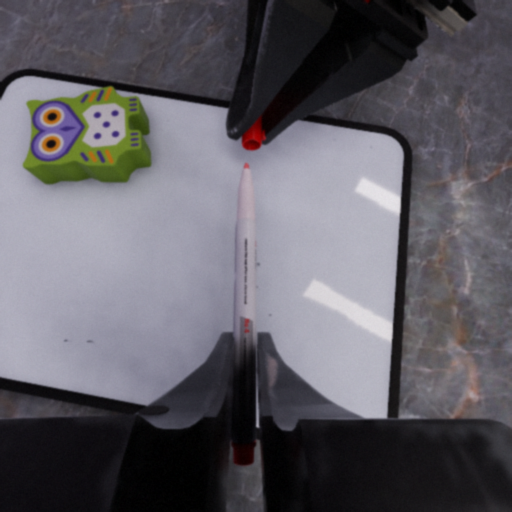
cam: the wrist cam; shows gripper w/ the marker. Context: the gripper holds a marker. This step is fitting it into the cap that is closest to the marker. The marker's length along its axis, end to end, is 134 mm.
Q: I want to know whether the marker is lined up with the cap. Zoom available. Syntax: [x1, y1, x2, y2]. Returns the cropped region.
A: [190, 110, 320, 240]
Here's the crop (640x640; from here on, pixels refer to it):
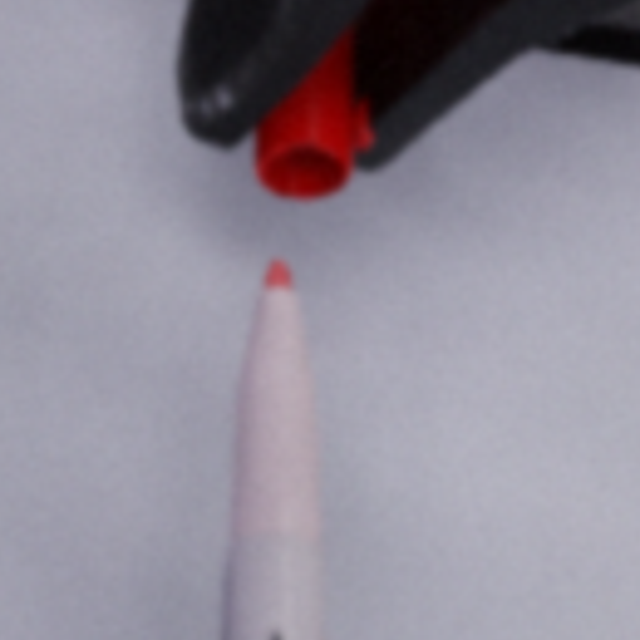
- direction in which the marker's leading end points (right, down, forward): [0.00, -0.96, 0.29]
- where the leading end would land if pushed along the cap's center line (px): (278, 152)
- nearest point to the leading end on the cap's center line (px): (304, 280)

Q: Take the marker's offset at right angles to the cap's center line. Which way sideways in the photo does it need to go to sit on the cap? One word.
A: right

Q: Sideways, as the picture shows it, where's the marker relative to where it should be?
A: Too far left

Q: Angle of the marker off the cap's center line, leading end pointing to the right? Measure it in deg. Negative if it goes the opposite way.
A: 0

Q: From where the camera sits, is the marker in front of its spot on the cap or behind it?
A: in front

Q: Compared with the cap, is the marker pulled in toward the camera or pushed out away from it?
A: Pulled in
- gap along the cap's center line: 13.0 mm
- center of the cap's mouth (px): (303, 172)
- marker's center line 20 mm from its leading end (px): (276, 436)
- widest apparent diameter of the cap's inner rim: 82 px
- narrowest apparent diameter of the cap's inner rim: 48 px
